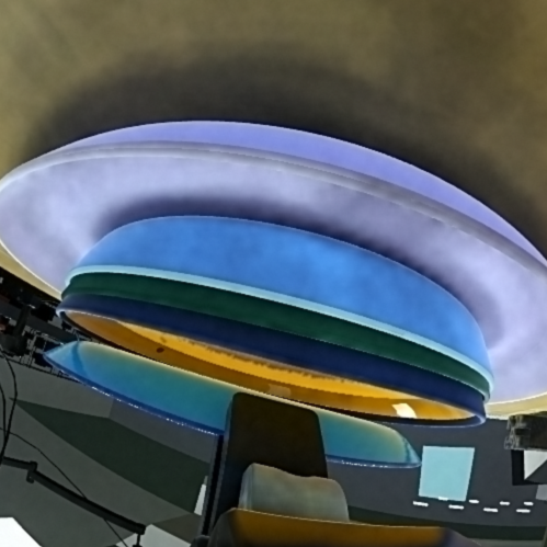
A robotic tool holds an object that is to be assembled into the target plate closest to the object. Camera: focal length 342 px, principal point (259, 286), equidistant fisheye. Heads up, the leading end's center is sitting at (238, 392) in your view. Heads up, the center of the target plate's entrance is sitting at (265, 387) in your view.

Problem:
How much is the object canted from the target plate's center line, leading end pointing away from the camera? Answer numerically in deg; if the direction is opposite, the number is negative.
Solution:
+1
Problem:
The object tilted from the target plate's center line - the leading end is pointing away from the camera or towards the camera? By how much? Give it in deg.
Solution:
away, 1°
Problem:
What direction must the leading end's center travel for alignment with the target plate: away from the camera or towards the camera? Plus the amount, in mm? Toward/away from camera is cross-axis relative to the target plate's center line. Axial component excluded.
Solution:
Can't tell exactly from this view: probably between 22.0 mm towards and 7.0 mm away. I'd look again from closer, or from another side.
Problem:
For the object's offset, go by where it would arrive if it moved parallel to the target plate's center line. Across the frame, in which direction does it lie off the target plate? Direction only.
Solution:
left
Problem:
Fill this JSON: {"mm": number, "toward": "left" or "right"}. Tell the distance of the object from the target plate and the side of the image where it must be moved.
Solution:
{"mm": 11.2, "toward": "right"}
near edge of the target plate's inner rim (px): (290, 364)
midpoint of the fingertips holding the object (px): (263, 419)
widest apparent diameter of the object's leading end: 320 px
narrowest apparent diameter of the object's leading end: 18 px
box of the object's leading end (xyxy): [86, 337, 394, 427]
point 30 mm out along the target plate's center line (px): (247, 452)
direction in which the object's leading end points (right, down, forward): [0.27, -0.90, 0.34]
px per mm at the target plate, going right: 2.3
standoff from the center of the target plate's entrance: 5.0 mm
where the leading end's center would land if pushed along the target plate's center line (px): (241, 382)
